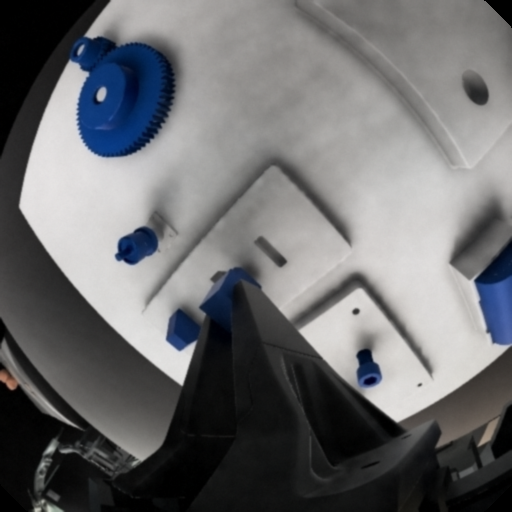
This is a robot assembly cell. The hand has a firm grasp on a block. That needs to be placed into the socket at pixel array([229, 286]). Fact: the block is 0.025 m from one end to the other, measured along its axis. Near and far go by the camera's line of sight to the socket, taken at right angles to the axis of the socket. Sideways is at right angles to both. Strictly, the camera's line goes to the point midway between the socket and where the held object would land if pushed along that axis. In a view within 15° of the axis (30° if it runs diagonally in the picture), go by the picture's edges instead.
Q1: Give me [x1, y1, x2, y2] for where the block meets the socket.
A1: [190, 200, 320, 330]
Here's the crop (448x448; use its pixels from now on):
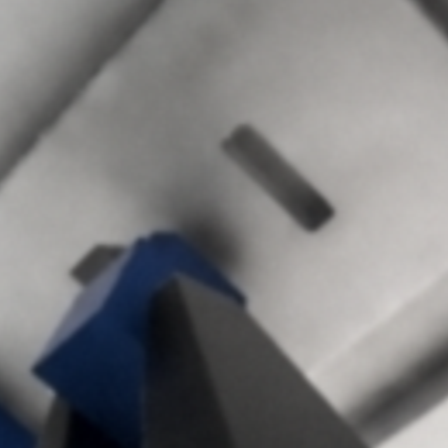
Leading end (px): (190,283)
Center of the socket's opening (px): (137,297)
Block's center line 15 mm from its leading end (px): (163,350)
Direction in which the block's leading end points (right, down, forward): [0.17, -0.41, 0.90]
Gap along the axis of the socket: 4.7 mm
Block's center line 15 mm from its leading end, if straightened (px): (161,346)
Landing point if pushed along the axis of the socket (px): (198,267)

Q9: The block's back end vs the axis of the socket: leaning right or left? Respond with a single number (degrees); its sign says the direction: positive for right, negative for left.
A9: 2

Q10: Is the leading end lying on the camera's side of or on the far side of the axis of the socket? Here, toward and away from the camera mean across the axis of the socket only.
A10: Camera's side
